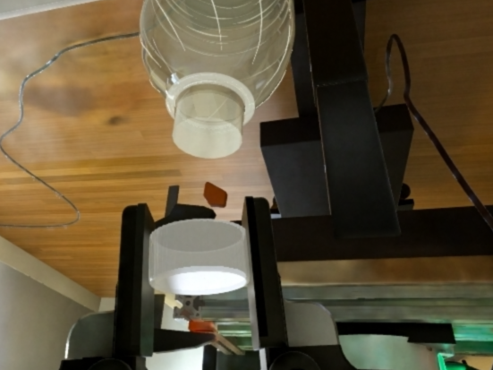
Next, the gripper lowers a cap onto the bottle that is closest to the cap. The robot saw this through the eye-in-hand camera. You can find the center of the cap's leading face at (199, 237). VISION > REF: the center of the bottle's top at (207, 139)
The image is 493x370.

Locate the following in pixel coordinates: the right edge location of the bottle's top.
(242, 142)
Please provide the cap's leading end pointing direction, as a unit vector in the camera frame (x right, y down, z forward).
[-0.05, -0.86, 0.52]
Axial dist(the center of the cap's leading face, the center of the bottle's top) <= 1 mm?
no
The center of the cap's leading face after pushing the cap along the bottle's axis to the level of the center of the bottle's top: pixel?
(207, 142)
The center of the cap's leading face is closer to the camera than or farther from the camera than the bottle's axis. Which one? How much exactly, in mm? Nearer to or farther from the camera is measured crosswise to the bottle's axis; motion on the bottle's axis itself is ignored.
farther, 1.8 mm
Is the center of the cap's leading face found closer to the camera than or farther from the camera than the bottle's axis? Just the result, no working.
farther
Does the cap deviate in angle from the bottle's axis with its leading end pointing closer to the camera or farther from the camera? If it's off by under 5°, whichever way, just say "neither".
neither
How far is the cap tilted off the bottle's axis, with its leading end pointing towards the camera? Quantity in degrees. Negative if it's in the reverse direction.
1
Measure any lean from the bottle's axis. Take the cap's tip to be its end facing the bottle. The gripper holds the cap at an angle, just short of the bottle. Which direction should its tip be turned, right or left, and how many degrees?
Right, 7 degrees
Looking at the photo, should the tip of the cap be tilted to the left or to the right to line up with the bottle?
To the right.
